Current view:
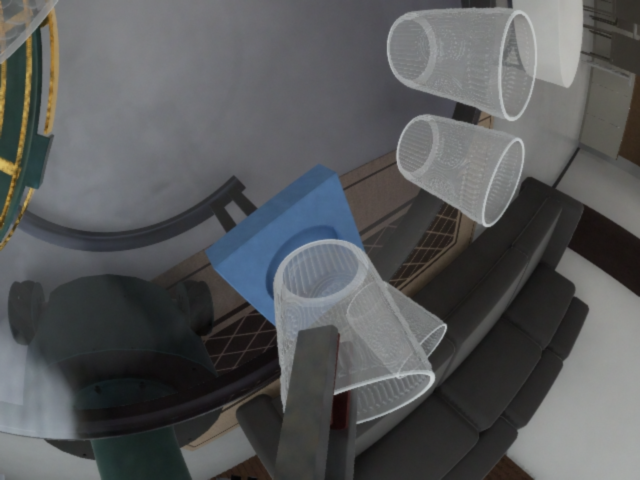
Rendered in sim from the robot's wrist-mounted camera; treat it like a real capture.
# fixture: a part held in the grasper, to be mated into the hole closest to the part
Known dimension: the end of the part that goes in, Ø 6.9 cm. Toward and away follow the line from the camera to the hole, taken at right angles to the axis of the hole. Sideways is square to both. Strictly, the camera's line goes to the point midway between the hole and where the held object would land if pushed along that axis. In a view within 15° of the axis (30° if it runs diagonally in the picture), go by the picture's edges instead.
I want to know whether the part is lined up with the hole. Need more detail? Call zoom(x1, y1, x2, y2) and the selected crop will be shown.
zoom(180, 130, 490, 440)
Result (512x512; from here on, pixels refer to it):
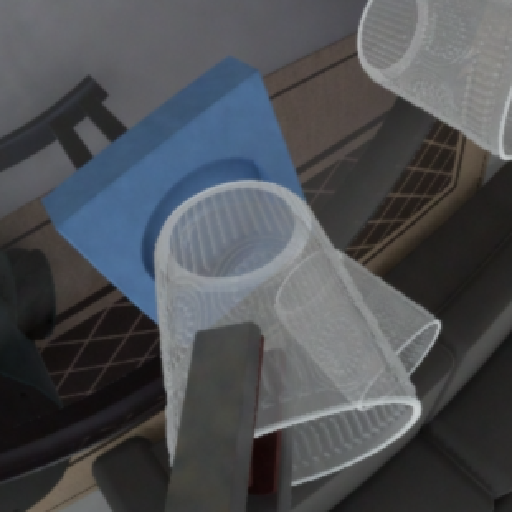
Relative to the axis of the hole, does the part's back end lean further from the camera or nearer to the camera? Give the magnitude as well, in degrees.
8° nearer
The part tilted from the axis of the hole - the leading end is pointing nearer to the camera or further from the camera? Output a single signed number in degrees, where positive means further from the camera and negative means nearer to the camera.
8
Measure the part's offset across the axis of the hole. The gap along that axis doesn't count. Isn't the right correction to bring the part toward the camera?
No
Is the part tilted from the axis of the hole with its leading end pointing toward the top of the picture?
Yes
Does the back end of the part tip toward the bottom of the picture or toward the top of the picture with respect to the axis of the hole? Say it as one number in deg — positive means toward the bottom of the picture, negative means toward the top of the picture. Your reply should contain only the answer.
21
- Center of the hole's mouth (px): (212, 228)
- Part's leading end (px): (233, 236)
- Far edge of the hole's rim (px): (245, 259)
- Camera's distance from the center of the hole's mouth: 22.2 cm
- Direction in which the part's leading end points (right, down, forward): [-0.22, -0.63, 0.74]
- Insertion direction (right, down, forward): [-0.57, -0.48, 0.67]
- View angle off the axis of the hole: 50°
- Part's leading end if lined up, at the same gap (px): (238, 253)
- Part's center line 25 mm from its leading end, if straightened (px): (270, 272)
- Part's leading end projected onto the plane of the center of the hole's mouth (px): (207, 211)
